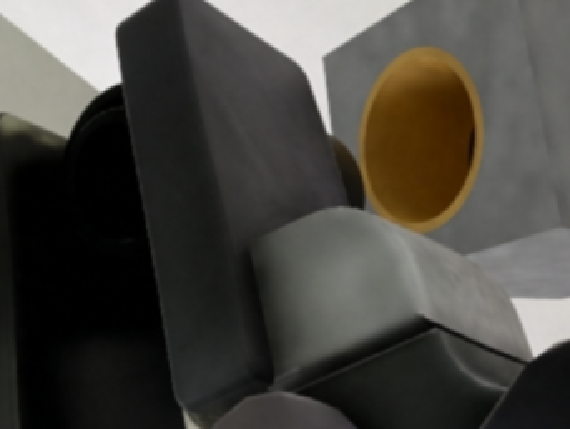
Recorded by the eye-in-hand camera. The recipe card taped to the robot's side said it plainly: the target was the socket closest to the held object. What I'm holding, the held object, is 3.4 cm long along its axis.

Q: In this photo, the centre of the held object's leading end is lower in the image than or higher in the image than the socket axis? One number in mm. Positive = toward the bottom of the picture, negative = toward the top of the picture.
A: 8.8
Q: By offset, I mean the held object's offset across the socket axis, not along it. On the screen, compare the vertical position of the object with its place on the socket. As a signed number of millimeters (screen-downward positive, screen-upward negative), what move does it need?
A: -8.8 mm
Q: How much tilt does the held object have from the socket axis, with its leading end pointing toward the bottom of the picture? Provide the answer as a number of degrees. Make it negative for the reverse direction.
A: 1
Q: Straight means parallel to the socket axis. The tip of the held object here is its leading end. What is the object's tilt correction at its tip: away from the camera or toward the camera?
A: The tip needs 23° toward the camera.
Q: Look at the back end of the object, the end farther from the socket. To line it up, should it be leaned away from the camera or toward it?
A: Away
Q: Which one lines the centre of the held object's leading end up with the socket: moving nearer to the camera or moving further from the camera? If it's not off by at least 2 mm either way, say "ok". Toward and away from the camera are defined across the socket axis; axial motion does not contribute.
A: Further
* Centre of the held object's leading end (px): [305, 197]
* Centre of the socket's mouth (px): [415, 139]
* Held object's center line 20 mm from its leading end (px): [204, 188]
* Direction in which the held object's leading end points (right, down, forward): [0.62, 0.09, 0.78]
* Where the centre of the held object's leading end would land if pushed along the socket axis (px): [439, 209]
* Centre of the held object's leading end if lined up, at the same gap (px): [285, 123]
